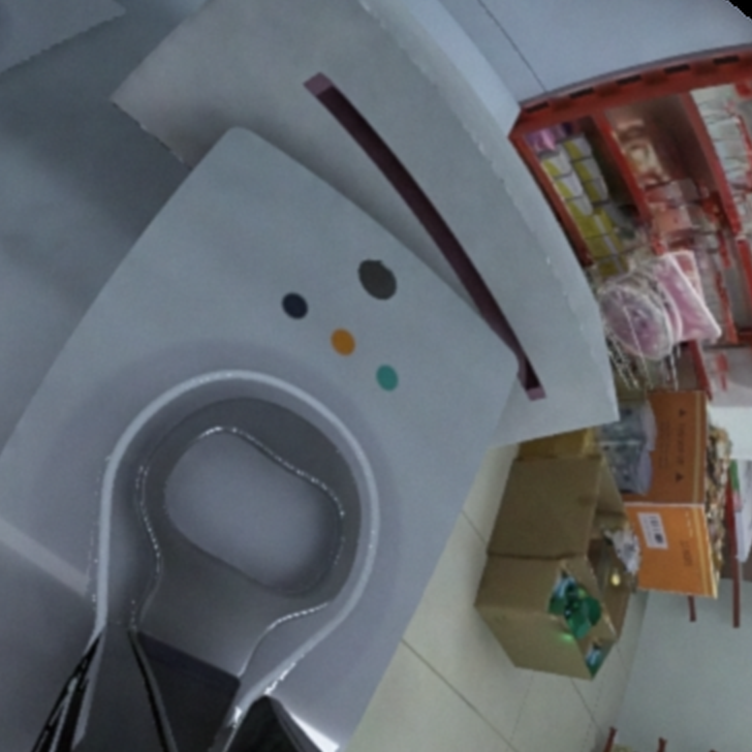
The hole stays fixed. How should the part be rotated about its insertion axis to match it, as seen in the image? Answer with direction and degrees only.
clockwise 11 degrees
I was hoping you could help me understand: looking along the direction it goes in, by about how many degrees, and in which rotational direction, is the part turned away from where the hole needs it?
11° counterclockwise
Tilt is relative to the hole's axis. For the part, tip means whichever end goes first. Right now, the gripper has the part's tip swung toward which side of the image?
Right
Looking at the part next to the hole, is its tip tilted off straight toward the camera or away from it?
Its tip is tilted off toward the camera.
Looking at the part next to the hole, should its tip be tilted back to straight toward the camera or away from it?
Its tip should be tilted back away from the camera.
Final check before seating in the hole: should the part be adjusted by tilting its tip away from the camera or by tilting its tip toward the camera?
It should be adjusted by tilting its tip 20° away from the camera.
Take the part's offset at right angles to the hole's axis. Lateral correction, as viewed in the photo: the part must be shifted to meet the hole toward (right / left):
Right
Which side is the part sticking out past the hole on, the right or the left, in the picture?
left
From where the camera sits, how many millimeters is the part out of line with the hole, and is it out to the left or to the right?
9.7 mm, to the left
